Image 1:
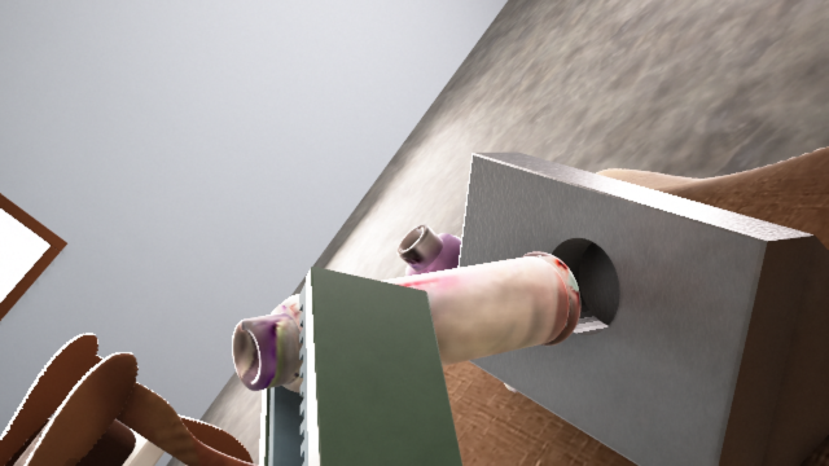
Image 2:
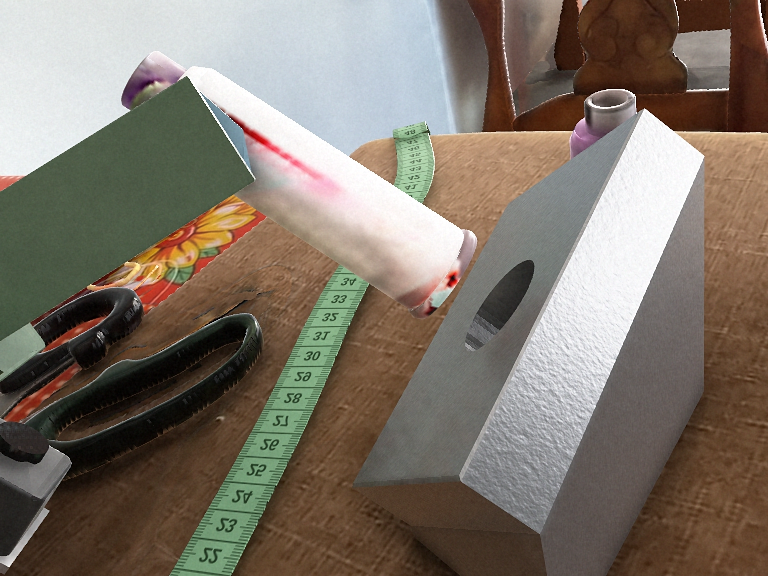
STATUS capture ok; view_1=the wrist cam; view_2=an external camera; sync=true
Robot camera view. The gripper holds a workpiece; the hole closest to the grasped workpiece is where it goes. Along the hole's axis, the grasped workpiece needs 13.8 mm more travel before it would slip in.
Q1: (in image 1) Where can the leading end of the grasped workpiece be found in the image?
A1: [545, 297]
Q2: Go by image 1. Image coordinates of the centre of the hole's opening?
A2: [580, 286]
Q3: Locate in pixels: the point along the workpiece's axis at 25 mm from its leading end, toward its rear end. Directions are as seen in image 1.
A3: [468, 310]
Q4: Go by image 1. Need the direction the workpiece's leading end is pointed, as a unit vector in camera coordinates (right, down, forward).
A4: [0.80, -0.07, 0.60]
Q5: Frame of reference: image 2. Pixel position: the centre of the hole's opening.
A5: [498, 305]
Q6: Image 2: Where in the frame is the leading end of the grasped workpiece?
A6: [447, 277]
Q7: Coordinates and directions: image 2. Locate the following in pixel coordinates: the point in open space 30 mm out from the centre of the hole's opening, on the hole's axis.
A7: [395, 230]
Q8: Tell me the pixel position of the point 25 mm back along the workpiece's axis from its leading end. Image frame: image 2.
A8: [358, 216]
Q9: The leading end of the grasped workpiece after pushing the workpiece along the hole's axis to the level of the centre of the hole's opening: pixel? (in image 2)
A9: [494, 311]
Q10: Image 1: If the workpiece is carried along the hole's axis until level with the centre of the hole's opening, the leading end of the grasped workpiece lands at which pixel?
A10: [584, 292]
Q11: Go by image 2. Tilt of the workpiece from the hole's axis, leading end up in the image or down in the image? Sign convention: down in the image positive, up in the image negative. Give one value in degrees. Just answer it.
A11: -1
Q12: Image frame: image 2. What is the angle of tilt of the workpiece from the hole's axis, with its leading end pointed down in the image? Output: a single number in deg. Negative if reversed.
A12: -1
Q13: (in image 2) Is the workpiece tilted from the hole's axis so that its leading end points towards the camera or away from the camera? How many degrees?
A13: 1° away
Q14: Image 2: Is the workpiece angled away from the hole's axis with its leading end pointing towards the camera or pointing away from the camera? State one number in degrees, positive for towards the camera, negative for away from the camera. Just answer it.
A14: -1
